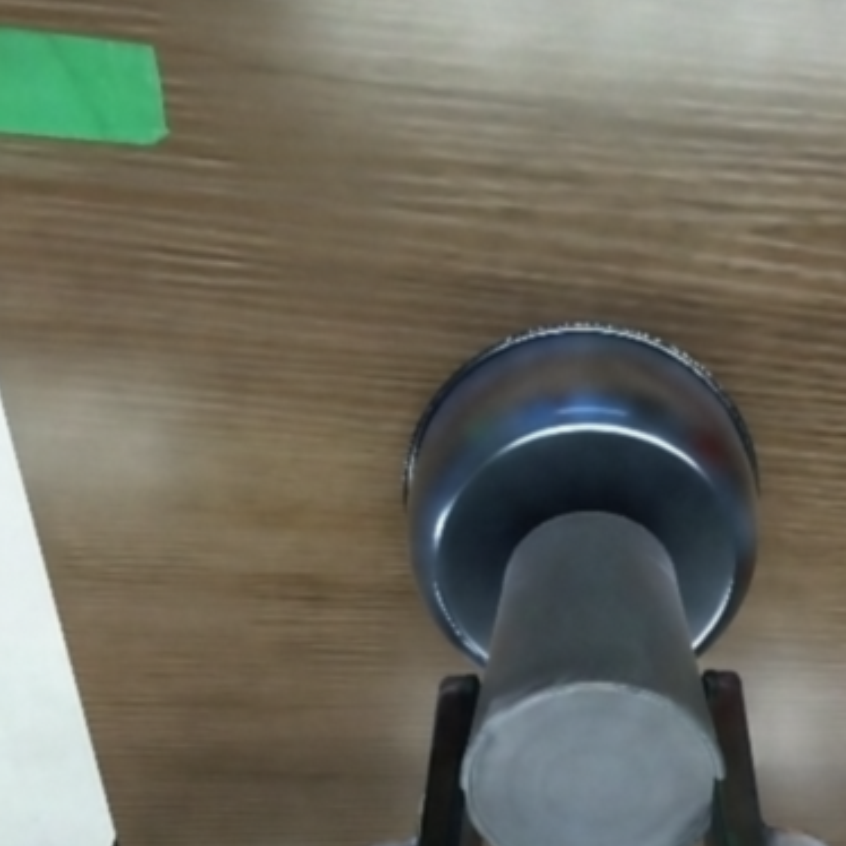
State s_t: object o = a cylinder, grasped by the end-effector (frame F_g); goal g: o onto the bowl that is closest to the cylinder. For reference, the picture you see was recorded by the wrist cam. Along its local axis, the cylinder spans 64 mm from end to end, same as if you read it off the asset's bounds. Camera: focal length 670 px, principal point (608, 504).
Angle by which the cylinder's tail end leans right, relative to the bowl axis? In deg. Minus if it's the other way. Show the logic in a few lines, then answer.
Leading end at (590, 589)
50 mm back along its center line: (592, 731)
If it were straight, that would be at (599, 728)
The difference has a component of 6.9 px left
At about 5.57 px/mm, that's 6.9 / 5.57 = 1.2 mm
Its tail end leans asin(1.2 / 50) = 1° that way, so its leading end points right
=> -1
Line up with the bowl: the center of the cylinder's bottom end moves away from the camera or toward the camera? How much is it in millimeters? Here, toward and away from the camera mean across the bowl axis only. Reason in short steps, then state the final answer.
Leading end at (590, 589), bowl at (587, 572)
Gap along the axis ≈ 15.2 mm
Pushed straight on, it lands at (588, 560)
Its miss has a component of 11.5 px toward the camera
Scale that way ≈ 3.28 px/mm
Offset = 11.5 / 3.28 = 3.5 mm
=> away, 3.5 mm
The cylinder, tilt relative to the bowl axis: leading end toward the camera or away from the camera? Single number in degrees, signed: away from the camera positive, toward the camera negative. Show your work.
Leading end at (590, 589)
50 mm back along its center line: (592, 731)
If it were straight, that would be at (599, 728)
The difference has a component of 1.8 px away from the camera
At about 4.4 px/mm, that's 1.8 / 4.4 = 0.4 mm
Its tail end leans asin(0.4 / 50) = 0° that way
=> 0
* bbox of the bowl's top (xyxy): [429, 421, 740, 698]
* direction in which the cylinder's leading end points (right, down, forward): [-0.03, -0.39, 0.92]
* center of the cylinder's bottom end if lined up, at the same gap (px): (589, 601)
